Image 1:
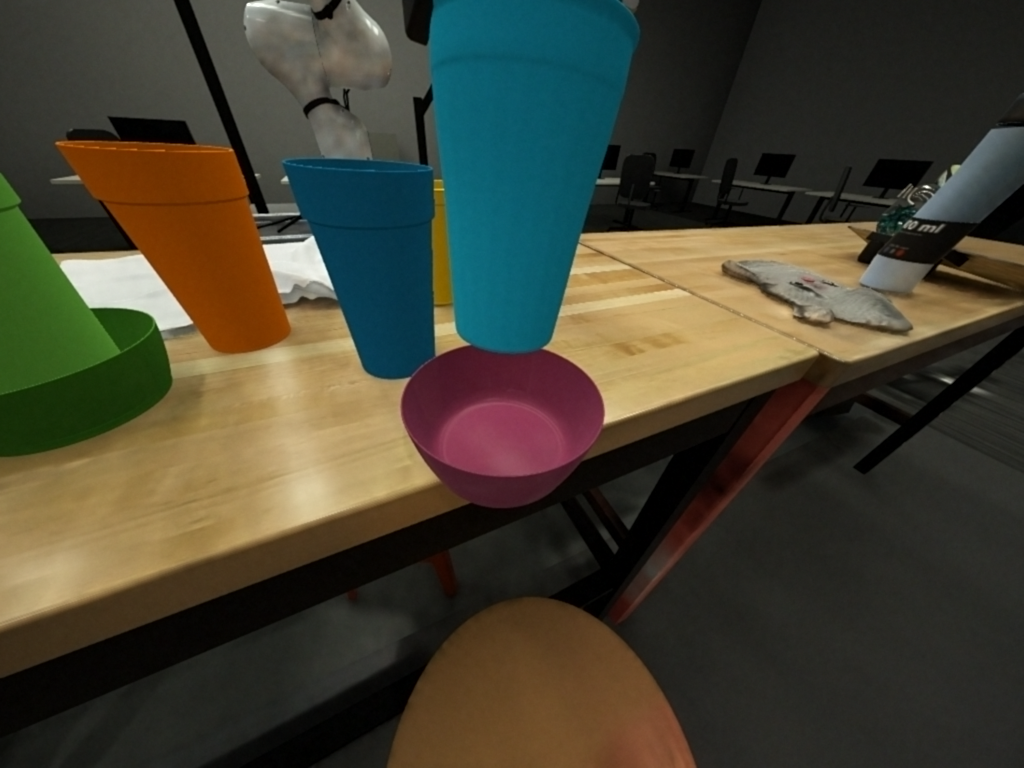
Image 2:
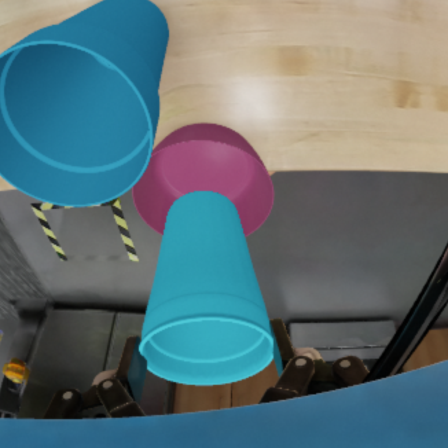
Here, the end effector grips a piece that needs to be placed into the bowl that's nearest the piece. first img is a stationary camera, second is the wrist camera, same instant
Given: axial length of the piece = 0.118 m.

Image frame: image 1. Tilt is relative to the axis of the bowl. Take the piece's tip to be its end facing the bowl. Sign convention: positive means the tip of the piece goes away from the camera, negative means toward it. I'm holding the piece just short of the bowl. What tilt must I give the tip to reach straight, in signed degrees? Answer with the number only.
5.5

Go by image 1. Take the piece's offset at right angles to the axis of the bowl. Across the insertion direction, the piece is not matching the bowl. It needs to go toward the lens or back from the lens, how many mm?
Toward the lens, 11.4 mm.

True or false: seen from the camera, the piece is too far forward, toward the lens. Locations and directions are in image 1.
False

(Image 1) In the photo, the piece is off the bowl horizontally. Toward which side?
The left side

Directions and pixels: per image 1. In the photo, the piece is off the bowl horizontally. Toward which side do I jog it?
The right side

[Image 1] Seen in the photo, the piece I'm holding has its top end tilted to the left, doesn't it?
No

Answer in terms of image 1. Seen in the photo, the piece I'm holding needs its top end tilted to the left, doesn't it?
Yes

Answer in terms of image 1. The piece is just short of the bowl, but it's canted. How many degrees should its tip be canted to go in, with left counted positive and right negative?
-2.2°
